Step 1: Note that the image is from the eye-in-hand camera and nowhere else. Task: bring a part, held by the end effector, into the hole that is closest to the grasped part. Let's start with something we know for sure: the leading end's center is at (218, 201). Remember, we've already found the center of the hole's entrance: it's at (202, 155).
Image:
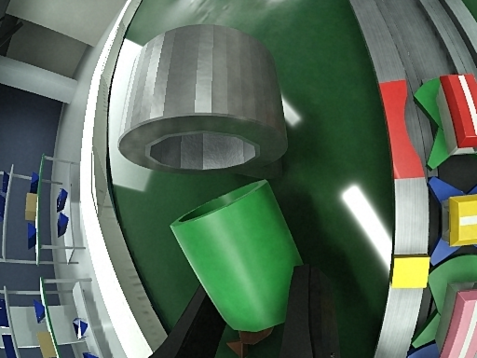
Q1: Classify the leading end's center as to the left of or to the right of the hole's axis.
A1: right

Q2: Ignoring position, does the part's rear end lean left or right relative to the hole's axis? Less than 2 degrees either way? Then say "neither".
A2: right

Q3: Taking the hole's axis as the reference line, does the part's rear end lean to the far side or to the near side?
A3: far side

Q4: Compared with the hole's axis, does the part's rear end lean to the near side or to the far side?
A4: far side

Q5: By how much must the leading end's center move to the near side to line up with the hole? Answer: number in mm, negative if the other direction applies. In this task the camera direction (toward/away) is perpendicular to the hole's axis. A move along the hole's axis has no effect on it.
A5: 2

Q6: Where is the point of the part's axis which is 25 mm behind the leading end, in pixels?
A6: (242, 250)

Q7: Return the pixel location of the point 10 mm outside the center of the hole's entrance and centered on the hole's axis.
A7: (202, 177)

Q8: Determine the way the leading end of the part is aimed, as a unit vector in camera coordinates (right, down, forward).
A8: [-0.42, -0.91, -0.05]

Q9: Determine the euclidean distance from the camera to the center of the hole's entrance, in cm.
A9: 10.1 cm

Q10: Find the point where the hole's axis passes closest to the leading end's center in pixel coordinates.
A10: (202, 201)

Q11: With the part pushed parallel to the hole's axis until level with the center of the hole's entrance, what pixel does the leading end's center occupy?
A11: (217, 156)
